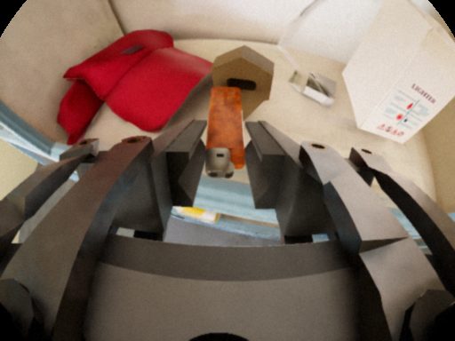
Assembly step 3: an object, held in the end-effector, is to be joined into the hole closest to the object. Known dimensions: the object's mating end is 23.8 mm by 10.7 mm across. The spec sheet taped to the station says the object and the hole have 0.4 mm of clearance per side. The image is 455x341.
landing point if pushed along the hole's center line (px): (227, 85)
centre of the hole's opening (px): (241, 84)
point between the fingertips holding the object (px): (225, 138)
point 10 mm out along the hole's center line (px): (239, 92)
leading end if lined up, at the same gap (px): (239, 90)
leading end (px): (225, 91)
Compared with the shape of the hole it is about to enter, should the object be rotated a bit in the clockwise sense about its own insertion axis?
No
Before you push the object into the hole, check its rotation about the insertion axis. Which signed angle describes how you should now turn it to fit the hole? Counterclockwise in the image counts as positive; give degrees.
+5.1°
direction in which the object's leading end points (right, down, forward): [0.00, -0.88, 0.48]
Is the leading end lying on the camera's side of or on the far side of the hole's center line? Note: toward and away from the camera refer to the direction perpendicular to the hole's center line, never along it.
far side
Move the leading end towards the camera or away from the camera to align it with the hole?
towards
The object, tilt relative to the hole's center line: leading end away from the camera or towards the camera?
away
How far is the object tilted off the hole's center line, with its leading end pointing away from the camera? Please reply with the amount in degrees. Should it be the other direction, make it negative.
+10.5
